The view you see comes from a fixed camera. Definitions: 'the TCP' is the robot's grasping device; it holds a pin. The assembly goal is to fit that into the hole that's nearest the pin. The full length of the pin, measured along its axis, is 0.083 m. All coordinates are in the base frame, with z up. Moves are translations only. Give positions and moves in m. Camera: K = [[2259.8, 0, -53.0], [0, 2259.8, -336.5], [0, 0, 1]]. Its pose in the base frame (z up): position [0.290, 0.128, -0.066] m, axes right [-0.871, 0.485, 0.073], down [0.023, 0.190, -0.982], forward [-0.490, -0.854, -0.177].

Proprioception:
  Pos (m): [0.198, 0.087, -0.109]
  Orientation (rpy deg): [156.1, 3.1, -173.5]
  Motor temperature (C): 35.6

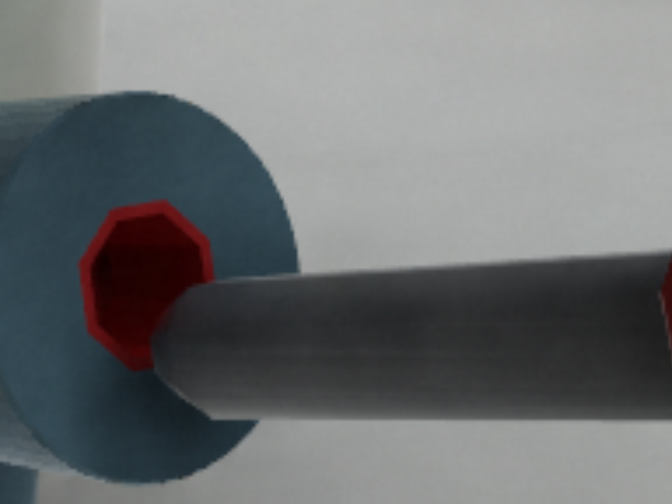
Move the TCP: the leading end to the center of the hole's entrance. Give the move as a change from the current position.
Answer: [-0.001, -0.005, 0.002]
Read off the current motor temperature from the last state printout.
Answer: 35.6 C
